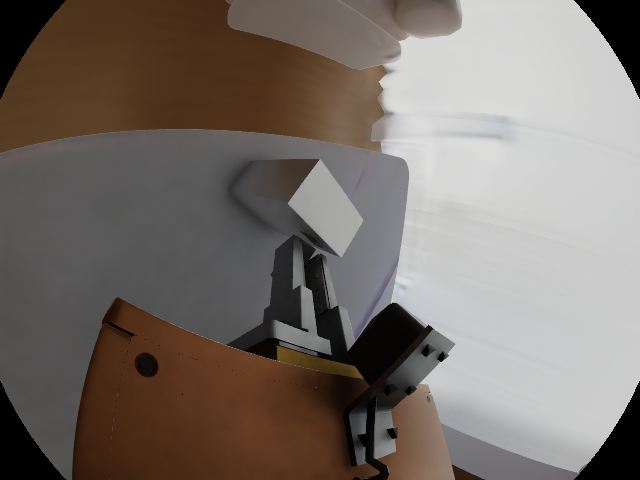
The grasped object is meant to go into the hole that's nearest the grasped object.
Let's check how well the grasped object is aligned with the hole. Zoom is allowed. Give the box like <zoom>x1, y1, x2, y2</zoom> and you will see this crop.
<zoom>260, 180, 360, 280</zoom>
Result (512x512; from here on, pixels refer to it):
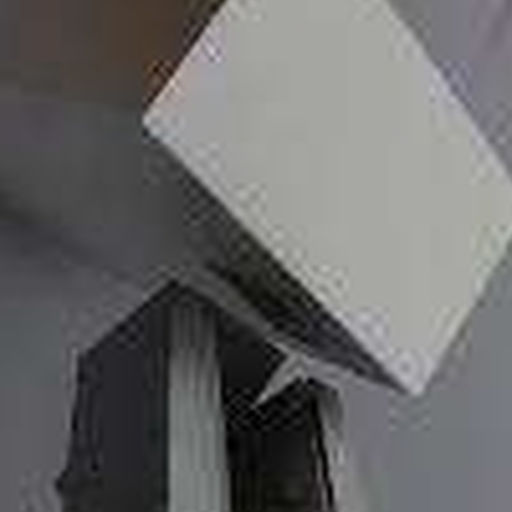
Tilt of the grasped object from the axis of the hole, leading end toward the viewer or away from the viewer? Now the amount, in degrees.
Toward, 9.2°
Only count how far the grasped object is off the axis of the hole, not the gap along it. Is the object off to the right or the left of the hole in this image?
The left
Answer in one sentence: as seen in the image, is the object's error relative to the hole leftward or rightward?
Its error is leftward.
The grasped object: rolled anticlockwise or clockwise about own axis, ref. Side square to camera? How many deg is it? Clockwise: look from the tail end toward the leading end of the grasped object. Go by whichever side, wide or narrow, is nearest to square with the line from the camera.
Clockwise, 33.3°
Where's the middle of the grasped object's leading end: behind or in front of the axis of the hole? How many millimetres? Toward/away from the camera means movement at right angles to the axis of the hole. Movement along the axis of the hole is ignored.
Unclear from this view: probably between 6 mm in front and 7 mm behind. I'd look again from closer, or from another side.
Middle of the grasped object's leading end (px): (242, 322)
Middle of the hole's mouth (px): (270, 307)
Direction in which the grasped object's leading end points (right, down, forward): [0.56, -0.83, 0.06]
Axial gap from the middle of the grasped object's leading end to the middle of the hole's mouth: 4 mm
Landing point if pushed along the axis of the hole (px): (259, 297)
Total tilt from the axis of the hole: 9.3°
